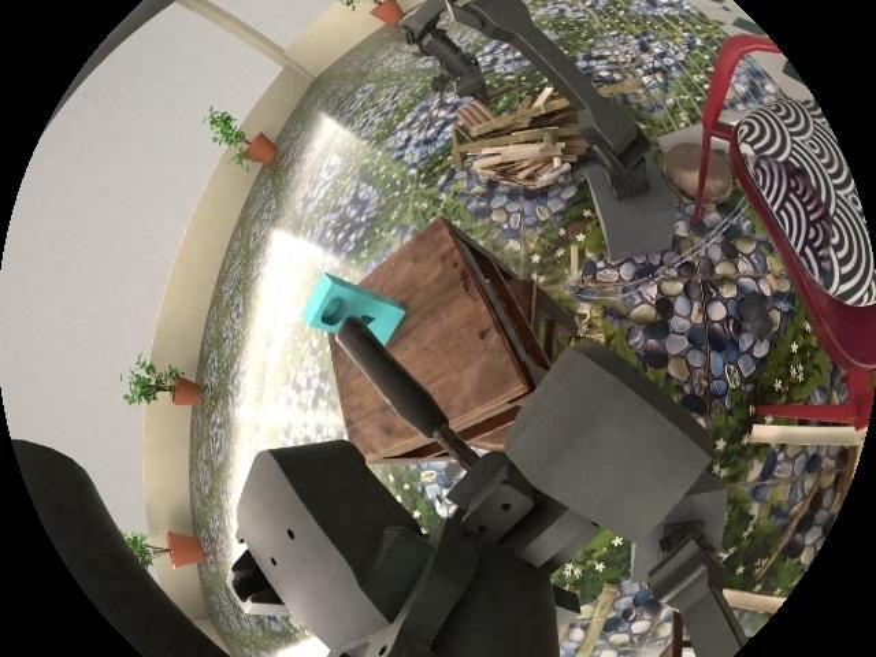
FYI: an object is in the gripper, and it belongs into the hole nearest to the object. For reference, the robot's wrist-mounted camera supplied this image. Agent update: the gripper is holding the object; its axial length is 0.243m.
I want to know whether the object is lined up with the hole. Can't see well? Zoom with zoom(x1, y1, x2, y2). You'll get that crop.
zoom(270, 280, 420, 430)
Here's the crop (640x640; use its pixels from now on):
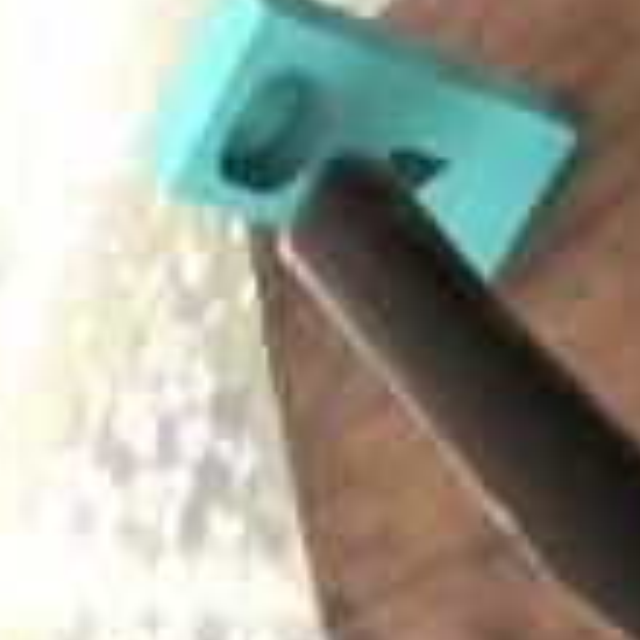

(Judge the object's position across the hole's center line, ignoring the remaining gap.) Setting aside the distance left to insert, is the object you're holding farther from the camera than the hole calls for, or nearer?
Farther

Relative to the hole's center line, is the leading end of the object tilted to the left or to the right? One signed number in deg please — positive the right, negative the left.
-2

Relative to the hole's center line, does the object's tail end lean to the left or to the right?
right

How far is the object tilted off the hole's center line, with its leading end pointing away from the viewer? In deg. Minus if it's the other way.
-1
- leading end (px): x=333, y=206
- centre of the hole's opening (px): x=278, y=132
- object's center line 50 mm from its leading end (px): x=453, y=350
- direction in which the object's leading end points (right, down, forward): [-0.63, -0.53, 0.56]
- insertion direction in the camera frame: [-0.61, -0.53, 0.59]
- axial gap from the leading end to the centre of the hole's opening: 24 mm
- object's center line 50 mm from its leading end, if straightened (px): x=444, y=352
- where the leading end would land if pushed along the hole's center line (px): x=290, y=148
